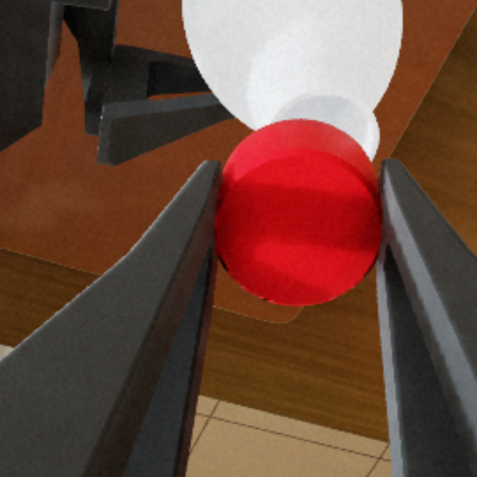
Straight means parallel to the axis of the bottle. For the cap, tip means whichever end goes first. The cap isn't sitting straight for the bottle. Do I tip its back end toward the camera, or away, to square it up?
Away
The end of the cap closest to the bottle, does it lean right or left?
It leans right.
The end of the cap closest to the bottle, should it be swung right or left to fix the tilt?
It should be swung left.
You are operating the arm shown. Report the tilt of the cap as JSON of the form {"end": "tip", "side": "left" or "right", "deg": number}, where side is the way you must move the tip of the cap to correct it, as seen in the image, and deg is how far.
{"end": "tip", "side": "left", "deg": 4}
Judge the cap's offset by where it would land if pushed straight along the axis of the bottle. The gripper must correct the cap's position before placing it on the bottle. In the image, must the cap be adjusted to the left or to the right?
To the right
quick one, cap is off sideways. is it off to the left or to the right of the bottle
to the left
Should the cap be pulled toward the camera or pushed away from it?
pulled
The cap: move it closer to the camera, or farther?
Closer
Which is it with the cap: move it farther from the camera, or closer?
Move it closer to the camera, 2.3 mm.
